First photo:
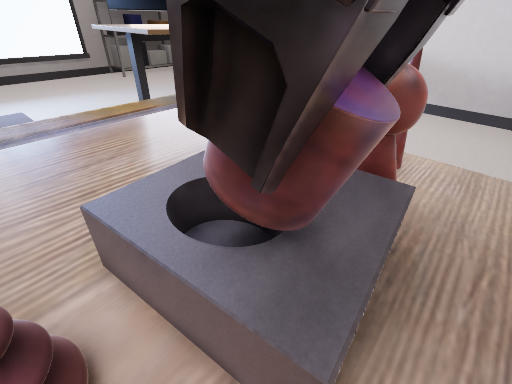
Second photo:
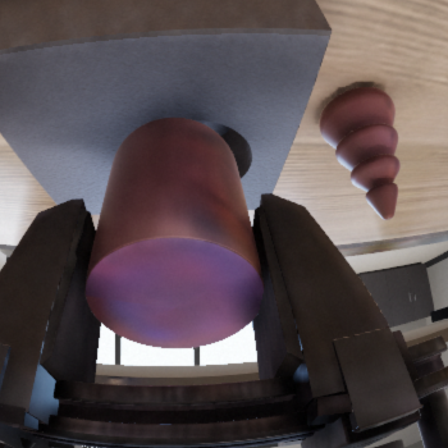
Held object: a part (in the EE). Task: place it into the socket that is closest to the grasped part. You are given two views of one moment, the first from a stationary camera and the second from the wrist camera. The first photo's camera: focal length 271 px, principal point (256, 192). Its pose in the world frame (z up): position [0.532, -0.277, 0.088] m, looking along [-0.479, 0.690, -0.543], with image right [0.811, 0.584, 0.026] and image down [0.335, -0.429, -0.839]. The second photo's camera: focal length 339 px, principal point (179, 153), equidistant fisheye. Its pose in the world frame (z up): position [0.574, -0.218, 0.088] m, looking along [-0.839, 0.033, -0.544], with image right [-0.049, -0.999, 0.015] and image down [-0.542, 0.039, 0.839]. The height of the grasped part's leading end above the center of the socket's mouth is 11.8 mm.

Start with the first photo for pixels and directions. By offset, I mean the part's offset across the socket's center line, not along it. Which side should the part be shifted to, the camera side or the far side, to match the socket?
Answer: The far side, 2.8 mm.

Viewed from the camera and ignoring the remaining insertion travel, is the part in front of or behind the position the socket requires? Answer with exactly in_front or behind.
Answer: in_front

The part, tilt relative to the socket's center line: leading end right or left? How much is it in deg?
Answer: 18° left

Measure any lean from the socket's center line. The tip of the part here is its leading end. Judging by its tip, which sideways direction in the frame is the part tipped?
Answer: Left

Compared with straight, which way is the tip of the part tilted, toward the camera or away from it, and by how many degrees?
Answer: Away from the camera, 16°

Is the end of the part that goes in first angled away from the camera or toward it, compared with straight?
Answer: away
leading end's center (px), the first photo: (260, 180)
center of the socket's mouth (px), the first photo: (227, 204)
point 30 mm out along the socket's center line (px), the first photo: (224, 123)
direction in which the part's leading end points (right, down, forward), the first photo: [-0.35, 0.62, 0.70]
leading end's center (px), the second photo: (174, 181)
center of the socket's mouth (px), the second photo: (191, 164)
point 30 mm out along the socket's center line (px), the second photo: (194, 254)
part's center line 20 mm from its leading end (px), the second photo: (174, 233)
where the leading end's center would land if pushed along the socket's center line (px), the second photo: (174, 147)
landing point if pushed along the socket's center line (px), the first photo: (259, 209)

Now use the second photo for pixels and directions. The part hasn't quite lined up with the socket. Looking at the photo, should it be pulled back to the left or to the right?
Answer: It should be pulled back to the right.
